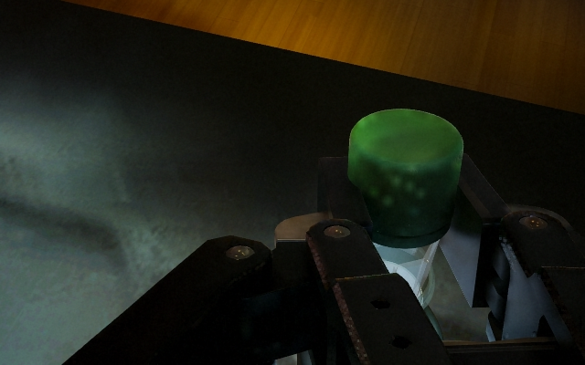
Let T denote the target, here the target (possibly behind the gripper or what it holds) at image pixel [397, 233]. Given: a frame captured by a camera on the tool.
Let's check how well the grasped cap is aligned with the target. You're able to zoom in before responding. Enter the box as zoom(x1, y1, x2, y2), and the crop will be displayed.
zoom(300, 50, 550, 300)
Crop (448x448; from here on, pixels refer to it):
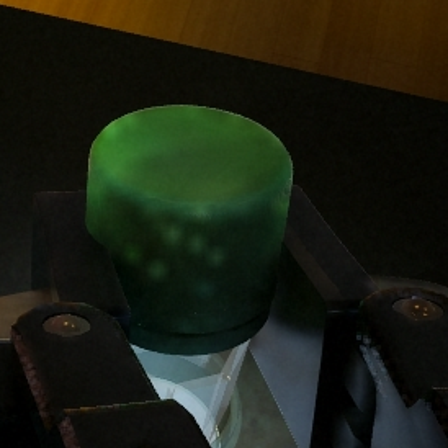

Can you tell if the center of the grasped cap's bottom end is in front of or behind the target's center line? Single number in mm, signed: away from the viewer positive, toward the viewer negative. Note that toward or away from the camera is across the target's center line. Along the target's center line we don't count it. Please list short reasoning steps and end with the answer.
Leading end at [176, 295], target at [174, 329]
Gap along the axis ≈ 5.6 mm
Pushed straight on, it lands at [171, 318]
Its miss has a component of 9.3 px away from the viewer
Scale that way ≈ 6.0 px/mm
Offset = 9.3 / 6.0 = 1.6 mm
So: 1.6

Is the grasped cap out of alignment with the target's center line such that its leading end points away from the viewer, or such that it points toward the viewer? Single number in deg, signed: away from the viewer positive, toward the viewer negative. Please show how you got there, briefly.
If it were straight, the grasped cap would be seen about 36° from end-on
It's seen about 52° from end-on
Its upper end leans 52 - 36 = 16° away from the viewer, so its leading end points toward the viewer
So: -16

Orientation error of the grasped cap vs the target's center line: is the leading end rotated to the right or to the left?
Right

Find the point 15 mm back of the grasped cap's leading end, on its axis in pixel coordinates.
[186, 203]

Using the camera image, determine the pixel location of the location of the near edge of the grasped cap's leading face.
[159, 355]

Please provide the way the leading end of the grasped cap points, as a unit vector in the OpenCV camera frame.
[0.01, 0.81, 0.59]

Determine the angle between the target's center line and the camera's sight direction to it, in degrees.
34

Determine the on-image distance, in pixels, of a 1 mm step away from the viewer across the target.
6.0

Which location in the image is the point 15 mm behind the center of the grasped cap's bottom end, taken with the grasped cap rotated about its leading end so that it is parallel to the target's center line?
[192, 227]

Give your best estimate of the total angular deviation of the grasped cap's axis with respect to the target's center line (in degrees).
17
